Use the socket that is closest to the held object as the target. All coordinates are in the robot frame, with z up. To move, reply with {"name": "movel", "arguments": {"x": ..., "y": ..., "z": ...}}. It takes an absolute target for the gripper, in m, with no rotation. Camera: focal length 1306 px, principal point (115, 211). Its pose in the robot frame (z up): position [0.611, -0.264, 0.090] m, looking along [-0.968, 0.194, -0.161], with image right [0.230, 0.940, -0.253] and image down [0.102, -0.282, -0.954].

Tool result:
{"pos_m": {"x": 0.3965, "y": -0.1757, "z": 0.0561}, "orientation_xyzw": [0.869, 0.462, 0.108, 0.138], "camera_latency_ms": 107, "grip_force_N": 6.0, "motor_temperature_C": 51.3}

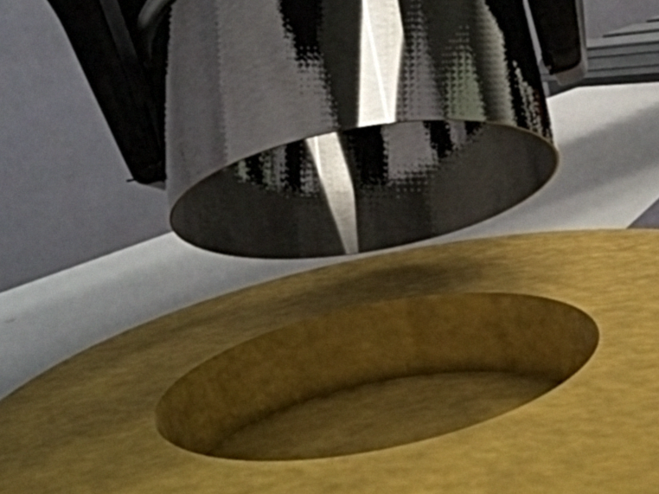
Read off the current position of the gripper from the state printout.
{"x": 0.3965, "y": -0.1757, "z": 0.0561}
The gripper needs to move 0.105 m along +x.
{"name": "movel", "arguments": {"x": 0.5015, "y": -0.1757, "z": 0.0561}}
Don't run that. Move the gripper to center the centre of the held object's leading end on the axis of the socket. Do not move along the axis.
{"name": "movel", "arguments": {"x": 0.4229, "y": -0.1913, "z": 0.0561}}
